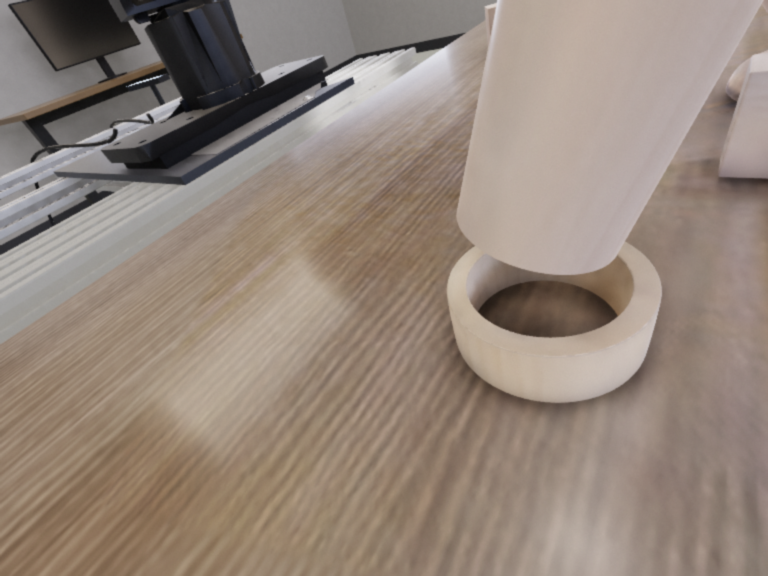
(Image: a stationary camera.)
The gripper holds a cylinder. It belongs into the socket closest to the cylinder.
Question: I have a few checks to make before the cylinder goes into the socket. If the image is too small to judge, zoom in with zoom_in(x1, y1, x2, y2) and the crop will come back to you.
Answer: zoom_in(270, 0, 730, 460)
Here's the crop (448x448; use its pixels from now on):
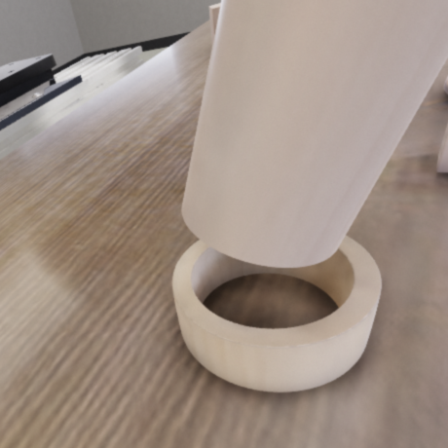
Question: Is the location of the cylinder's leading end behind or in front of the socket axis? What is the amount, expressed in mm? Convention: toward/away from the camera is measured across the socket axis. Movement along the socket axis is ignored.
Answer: Behind, 0.7 mm
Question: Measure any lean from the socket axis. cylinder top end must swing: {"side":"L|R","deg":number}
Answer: {"side":"L","deg":17}
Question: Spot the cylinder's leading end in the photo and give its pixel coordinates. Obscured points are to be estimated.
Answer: (257, 218)
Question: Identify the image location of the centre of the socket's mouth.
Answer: (266, 271)
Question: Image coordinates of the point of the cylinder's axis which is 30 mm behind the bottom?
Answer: (321, 42)
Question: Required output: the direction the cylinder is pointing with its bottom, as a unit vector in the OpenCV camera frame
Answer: [-0.04, 0.73, 0.68]
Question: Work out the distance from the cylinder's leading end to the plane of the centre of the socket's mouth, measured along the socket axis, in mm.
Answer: 13.4 mm
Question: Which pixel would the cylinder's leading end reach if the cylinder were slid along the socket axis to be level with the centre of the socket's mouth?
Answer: (258, 269)
